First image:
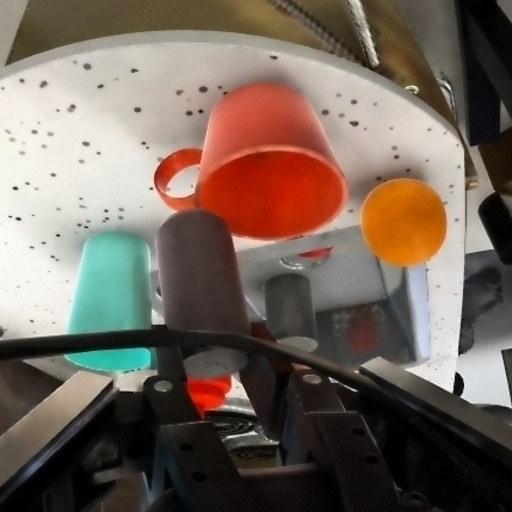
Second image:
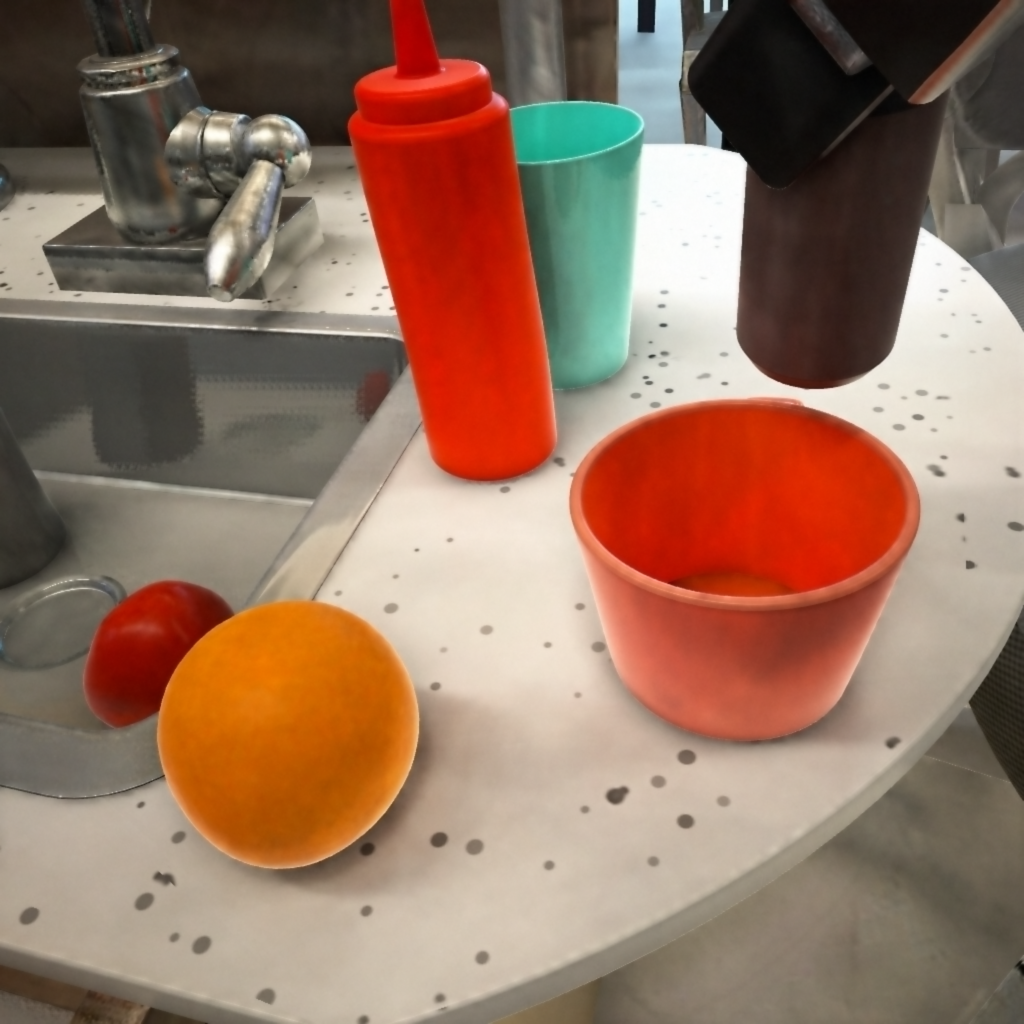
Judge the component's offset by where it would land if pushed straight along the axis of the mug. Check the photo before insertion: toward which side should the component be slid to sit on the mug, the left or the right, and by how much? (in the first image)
The right, 30.3 mm
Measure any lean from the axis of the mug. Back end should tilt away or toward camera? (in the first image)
away
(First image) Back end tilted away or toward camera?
toward
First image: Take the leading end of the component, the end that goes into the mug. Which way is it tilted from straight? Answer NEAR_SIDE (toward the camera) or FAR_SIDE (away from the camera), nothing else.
FAR_SIDE
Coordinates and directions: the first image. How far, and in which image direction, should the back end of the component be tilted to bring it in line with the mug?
8° to the left
